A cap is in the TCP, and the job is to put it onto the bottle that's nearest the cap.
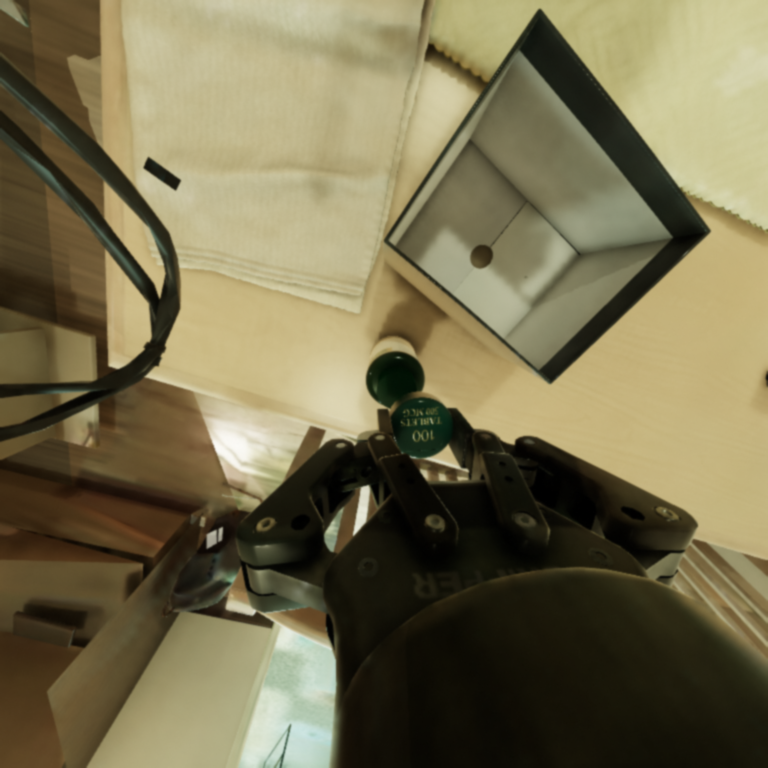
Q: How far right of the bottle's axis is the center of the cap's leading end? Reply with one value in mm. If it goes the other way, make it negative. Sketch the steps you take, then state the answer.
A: Leading end at [417, 420], bottle at [396, 391]
Gap along the axis ≈ 32.2 mm
Pushed straight on, it lands at [412, 400]
Its miss has a component of 13.7 px right
Scale that way ≈ 1.31 px/mm
Offset = 13.7 / 1.31 = 10.5 mm
Answer: +10.5
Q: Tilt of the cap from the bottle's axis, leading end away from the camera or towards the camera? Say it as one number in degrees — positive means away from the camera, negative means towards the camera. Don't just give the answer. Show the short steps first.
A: If it were straight, the cap would be seen about 29° from end-on
It's seen about 24° from end-on
Its tail end leans 29 - 24 = 5° towards the camera, so its leading end points away from the camera
Answer: +5
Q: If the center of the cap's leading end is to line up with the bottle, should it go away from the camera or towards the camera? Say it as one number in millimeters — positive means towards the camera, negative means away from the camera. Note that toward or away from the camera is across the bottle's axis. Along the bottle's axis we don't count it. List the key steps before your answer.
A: Leading end at [417, 420], bottle at [396, 391]
Gap along the axis ≈ 32.2 mm
Pushed straight on, it lands at [412, 400]
Its miss has a component of 11.5 px away from the camera
Scale that way ≈ 1.2 px/mm
Offset = 11.5 / 1.2 = 9.6 mm
Answer: +9.6
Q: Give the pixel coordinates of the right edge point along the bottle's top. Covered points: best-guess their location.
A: [416, 387]
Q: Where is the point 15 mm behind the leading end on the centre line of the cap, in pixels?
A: [421, 429]
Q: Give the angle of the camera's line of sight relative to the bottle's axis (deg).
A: 22 degrees
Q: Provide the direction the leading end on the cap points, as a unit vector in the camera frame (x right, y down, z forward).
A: [-0.02, -0.25, 0.97]
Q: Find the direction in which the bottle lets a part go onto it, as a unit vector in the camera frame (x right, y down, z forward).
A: [0.00, -0.35, 0.94]
